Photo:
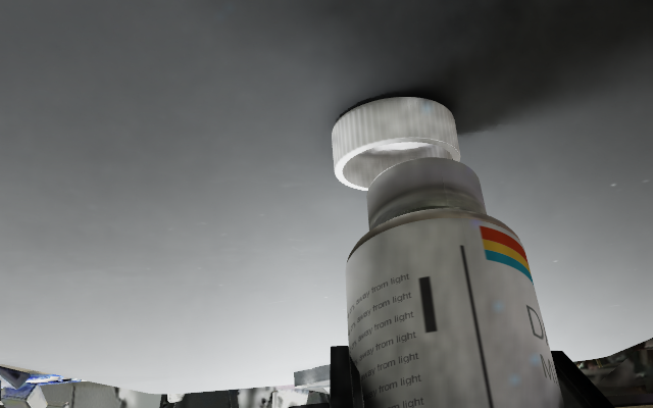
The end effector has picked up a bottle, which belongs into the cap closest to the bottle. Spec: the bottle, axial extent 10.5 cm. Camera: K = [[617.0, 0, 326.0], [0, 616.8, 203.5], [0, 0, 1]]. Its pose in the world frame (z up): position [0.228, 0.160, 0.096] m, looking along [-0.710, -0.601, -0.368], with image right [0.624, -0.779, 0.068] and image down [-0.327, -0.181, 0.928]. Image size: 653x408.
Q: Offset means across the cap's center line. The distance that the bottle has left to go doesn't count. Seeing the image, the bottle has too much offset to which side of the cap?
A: The right
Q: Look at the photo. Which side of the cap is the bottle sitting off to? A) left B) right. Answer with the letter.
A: B
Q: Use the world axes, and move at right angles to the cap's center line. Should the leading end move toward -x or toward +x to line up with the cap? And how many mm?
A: -x, 5.4 mm
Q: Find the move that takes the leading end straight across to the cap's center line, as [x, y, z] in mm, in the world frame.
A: [-5.4, 4.4, 0.0]
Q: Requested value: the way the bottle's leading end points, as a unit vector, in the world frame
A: [-0.18, -0.20, -0.96]
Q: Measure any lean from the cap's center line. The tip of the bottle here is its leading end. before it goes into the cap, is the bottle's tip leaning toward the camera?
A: no
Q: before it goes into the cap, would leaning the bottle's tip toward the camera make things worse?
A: no
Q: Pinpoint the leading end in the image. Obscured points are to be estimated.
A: [423, 194]
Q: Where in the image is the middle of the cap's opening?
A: [396, 167]
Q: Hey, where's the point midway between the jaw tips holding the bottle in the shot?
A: [442, 377]
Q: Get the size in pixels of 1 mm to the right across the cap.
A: 3.2
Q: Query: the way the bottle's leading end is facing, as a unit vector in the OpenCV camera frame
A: [-0.02, -0.80, 0.60]
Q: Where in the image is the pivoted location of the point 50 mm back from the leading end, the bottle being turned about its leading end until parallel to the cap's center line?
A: [445, 360]
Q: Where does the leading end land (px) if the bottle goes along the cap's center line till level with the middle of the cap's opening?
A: [418, 164]
